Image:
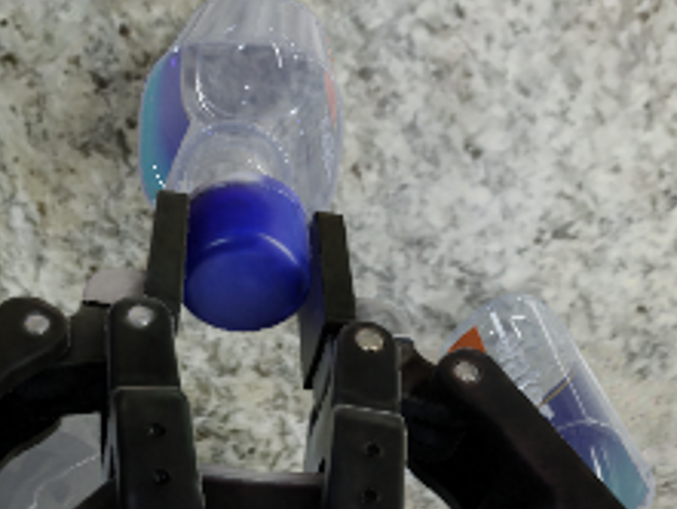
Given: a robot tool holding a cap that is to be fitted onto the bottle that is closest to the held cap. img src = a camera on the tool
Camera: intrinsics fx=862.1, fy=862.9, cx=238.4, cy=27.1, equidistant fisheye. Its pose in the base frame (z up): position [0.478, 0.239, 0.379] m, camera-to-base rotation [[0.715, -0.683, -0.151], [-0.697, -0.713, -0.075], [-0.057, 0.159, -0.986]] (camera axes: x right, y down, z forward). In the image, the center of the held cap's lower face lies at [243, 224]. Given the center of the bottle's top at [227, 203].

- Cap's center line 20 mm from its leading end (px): [243, 280]
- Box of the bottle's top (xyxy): [178, 155, 278, 249]
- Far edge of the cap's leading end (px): [233, 272]
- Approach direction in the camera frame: [0.06, -0.16, 0.99]
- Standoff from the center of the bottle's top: 12.7 mm
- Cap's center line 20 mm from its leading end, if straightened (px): [238, 259]
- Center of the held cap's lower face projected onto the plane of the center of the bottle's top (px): [245, 205]
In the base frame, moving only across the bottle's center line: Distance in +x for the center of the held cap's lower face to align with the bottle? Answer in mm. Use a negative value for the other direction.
-2.8
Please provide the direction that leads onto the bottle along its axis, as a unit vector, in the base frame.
[0.00, 0.00, -1.00]
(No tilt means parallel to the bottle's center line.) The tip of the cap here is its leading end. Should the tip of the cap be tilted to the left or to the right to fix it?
The tip should be tilted to the right.
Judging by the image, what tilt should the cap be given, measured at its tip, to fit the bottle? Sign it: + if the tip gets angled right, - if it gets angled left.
5°
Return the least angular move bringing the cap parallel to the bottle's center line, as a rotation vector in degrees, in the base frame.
[-13, 9, 0]
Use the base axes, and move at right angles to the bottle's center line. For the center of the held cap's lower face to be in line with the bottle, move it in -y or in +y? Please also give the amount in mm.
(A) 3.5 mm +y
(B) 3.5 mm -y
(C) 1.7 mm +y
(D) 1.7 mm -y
A
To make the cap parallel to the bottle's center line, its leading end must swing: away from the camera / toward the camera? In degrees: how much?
Away, 15 deg
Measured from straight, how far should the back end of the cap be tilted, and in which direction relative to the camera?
15°, toward the camera
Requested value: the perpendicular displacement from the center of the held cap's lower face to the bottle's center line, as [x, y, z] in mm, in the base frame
[-2.8, 3.5, 0.0]
